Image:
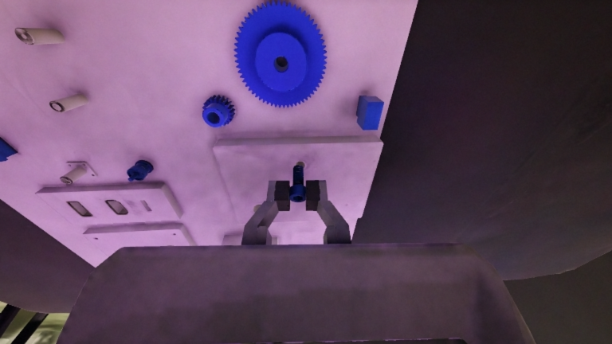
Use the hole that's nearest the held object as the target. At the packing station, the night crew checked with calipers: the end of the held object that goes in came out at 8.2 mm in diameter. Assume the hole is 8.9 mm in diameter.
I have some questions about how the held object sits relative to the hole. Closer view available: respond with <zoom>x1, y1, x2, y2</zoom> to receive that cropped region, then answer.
<zoom>250, 100, 350, 200</zoom>
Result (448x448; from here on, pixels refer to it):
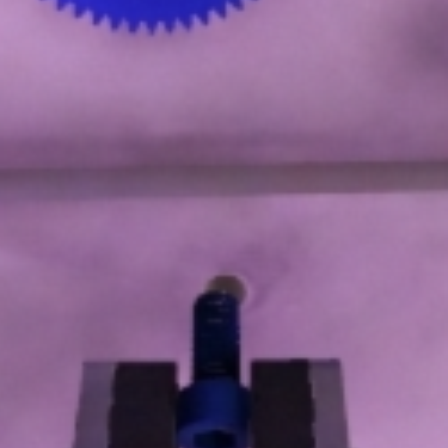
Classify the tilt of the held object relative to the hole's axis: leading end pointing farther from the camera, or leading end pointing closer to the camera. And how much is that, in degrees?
closer, 15°
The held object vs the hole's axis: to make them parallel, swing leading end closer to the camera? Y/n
no
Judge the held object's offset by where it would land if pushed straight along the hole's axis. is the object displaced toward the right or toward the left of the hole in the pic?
toward the left
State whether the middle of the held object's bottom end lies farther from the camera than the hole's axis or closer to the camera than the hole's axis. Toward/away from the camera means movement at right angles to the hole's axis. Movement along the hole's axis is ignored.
closer
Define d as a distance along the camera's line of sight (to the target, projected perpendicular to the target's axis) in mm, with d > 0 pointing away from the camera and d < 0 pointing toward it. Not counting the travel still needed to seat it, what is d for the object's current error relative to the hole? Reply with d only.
-14.6
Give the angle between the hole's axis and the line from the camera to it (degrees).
35°
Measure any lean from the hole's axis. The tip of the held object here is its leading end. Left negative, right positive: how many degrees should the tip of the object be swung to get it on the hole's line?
-4°
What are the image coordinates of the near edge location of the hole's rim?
(223, 275)
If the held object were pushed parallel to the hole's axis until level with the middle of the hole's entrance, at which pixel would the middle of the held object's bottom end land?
(211, 234)
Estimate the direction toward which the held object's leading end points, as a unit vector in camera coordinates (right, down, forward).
[-0.01, -0.79, 0.61]
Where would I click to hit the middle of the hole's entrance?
(225, 293)
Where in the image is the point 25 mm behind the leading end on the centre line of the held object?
(213, 426)
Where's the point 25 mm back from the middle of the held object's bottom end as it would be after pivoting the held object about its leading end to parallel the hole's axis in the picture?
(222, 399)
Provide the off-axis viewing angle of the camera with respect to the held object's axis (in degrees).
51°
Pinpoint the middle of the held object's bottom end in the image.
(215, 303)
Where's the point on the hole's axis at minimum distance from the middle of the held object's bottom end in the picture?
(231, 365)
